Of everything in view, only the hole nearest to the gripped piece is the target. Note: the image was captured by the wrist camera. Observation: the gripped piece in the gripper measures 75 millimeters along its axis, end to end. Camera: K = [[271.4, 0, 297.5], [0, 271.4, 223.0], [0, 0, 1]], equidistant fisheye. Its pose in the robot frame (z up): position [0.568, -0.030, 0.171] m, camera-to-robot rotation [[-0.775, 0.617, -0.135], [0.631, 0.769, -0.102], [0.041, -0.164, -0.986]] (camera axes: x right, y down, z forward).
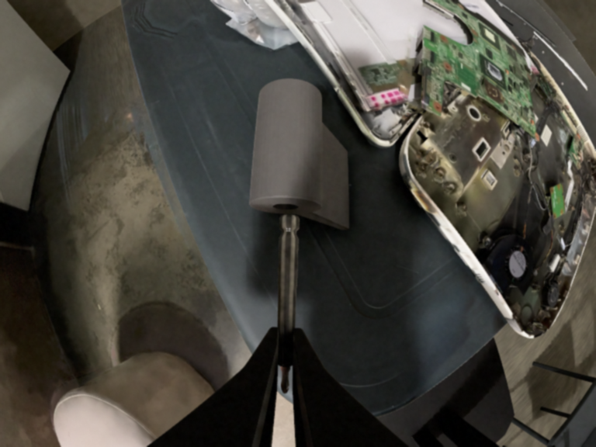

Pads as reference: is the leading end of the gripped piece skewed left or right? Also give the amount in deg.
0°
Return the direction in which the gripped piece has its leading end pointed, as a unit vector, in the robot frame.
[-0.65, -0.76, 0.04]
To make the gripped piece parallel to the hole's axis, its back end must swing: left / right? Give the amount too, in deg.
0°
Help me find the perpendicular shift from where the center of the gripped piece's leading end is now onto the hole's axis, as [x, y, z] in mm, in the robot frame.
[1.3, -1.1, -4.0]
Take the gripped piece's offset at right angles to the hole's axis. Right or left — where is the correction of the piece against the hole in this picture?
Left
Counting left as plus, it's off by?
-1.7 mm
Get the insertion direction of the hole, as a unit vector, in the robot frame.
[-0.65, -0.76, 0.00]
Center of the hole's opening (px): [285, 206]
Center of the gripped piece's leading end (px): [289, 215]
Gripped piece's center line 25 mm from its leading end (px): [287, 279]
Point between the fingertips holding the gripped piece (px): [286, 338]
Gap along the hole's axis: 0.0046 m
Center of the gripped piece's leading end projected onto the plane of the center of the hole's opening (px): [289, 204]
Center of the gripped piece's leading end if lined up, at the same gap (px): [285, 217]
